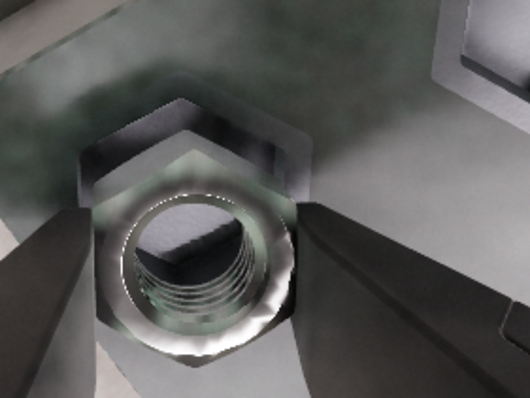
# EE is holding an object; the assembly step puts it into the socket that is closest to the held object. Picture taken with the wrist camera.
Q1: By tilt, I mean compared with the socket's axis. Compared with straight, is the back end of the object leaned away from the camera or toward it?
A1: Toward the camera
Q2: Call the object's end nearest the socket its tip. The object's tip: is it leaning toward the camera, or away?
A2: away
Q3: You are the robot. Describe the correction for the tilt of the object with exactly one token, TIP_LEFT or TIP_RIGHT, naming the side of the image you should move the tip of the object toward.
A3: TIP_RIGHT
